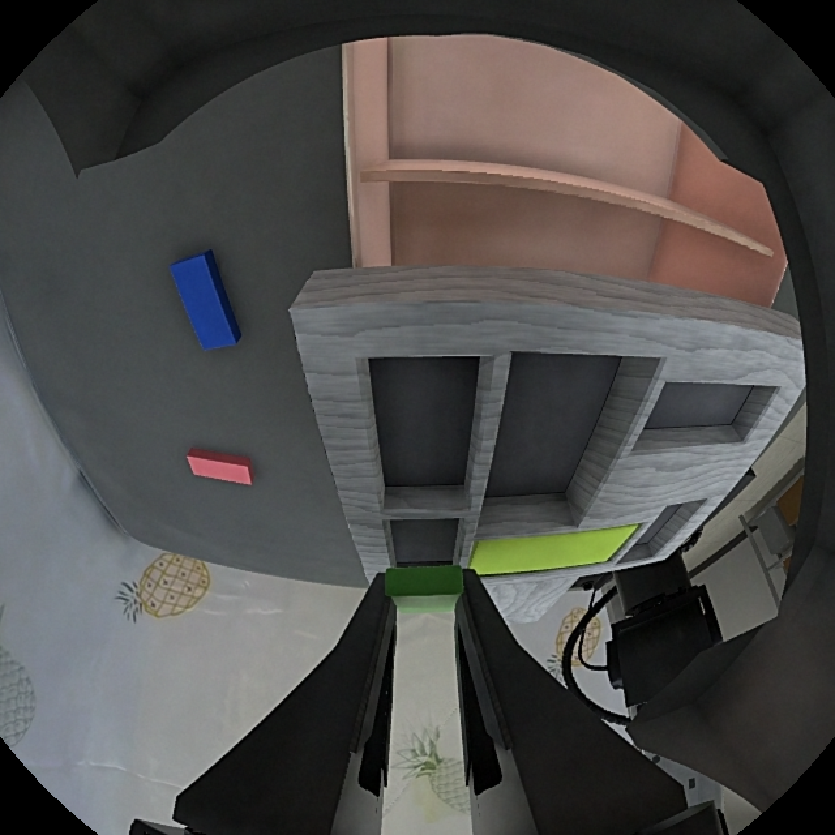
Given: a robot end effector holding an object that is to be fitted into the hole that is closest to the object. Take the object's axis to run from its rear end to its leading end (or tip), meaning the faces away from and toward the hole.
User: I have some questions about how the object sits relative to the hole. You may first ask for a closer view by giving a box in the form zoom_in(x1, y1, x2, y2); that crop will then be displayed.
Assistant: zoom_in(320, 510, 490, 680)
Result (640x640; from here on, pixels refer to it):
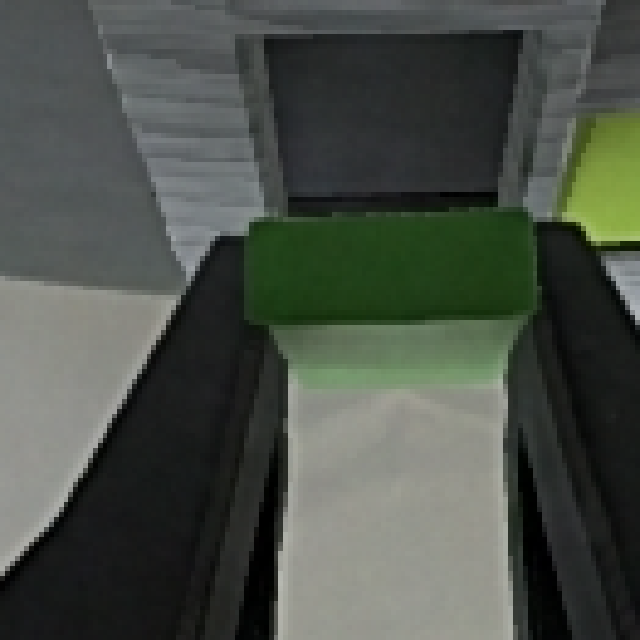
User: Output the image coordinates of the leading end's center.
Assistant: (394, 270)
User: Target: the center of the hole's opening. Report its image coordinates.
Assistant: (395, 175)
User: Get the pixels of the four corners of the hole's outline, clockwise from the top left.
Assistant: (241, 39), (553, 32), (504, 267), (282, 272)
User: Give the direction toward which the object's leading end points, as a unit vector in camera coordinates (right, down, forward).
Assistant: [-0.03, -0.80, 0.60]
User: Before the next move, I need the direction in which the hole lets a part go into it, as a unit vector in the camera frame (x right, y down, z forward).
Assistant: [-0.01, -0.68, 0.73]
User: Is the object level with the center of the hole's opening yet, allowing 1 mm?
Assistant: No
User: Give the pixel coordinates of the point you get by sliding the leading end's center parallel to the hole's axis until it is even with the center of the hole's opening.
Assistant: (391, 175)
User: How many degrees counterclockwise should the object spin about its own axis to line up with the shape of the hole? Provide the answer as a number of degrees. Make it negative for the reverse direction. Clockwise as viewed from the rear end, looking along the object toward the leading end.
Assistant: -1.7
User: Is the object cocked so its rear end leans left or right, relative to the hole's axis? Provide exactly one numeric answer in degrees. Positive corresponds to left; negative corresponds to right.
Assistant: -0.6
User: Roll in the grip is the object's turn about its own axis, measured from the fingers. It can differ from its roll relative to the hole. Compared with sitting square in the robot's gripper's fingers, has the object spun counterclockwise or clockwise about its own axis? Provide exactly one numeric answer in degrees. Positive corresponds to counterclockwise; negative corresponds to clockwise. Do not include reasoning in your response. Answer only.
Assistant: 1.6
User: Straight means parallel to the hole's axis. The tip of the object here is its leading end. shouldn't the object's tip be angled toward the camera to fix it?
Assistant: no
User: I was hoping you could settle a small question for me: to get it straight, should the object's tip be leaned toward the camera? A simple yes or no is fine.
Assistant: No
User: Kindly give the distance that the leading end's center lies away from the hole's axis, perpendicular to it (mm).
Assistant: 0.3
